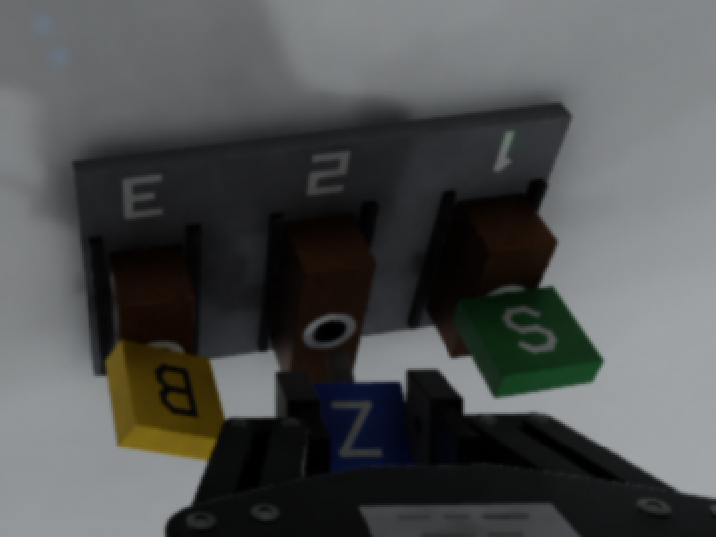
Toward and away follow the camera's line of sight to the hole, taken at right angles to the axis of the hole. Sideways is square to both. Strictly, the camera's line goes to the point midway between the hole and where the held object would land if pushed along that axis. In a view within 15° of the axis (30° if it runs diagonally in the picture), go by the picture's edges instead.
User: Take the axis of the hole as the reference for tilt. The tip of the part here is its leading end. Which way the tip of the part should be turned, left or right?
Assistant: It should be turned to the left.
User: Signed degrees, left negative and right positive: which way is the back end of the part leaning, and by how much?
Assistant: -10°
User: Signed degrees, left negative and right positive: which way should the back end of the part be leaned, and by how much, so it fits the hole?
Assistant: +10°
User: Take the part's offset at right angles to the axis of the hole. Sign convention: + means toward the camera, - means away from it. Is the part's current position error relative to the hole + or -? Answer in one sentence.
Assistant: The error is -.
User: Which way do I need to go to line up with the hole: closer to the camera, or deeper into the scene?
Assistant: Closer to the camera.
